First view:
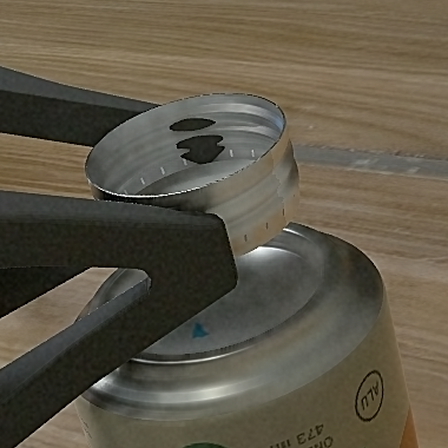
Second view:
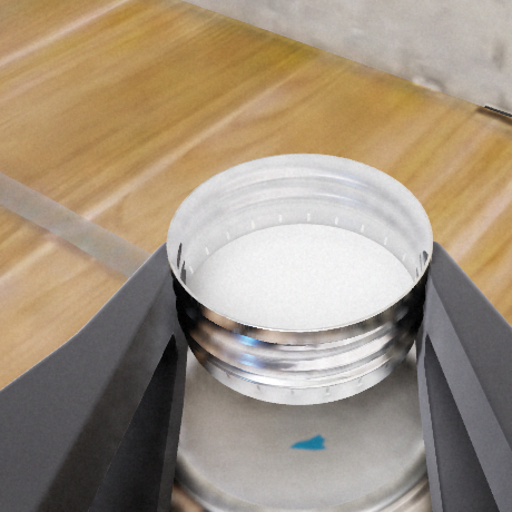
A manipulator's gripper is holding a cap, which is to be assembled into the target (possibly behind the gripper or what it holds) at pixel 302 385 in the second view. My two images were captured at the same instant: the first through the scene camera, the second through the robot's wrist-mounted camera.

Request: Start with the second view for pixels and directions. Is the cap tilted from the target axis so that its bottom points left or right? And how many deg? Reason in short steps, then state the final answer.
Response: Bottom at (301, 312)
10 mm back along its center line: (300, 266)
If it were straight, that would be at (299, 266)
The difference has a component of 1.5 px right
At about 6.64 px/mm, that's 1.5 / 6.64 = 0.2 mm
Its top leans asin(0.2 / 10) = 1° that way, so its bottom points left
So: left, 1°
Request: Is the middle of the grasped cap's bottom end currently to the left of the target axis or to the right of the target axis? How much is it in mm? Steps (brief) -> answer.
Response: Bottom at (301, 312), target at (302, 385)
Gap along the axis ≈ 14.9 mm
Pushed straight in, it lands at (304, 372)
Its miss has a component of 3.7 px right
Scale that way ≈ 5.97 px/mm
Offset = 3.7 / 5.97 = 0.6 mm
So: right, 0.6 mm
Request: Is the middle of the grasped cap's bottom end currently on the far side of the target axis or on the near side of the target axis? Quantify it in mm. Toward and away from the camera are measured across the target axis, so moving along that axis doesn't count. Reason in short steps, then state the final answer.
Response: The second view: bottom at (301, 312), target at (302, 385)
The first view: bottom at (206, 219), target at (211, 285)
Let g be the gap along the axis, d the offset away from the second view's camera, and s the offset to the right in the second view
s ≈ 0.6 mm
In the second view it looks 11.4 mm out along the axis: 0.62 g + 0.79 d = 11.4
In the first view it looks 12.5 mm out along the axis: 0.87 g - 0.05 d - 0.5 s = 12.5
Solving: g = 14.9 mm, d = 2.8 mm
So: far side, 2.8 mm
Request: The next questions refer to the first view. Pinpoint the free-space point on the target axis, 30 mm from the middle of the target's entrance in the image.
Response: (172, 152)
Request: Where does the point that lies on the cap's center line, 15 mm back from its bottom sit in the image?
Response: (187, 151)
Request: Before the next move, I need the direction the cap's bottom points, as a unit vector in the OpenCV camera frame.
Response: [0.23, 0.83, 0.51]
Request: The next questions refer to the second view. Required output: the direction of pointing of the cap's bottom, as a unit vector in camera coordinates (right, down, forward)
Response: [0.00, 0.78, 0.63]
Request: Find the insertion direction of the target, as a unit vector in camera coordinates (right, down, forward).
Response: [0.02, 0.77, 0.63]
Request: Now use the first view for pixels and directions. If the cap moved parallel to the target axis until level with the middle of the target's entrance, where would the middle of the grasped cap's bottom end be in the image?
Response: (225, 283)
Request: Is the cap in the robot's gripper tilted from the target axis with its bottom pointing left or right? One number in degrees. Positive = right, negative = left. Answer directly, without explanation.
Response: 0
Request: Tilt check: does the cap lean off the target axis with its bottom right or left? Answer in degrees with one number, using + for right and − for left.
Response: 0
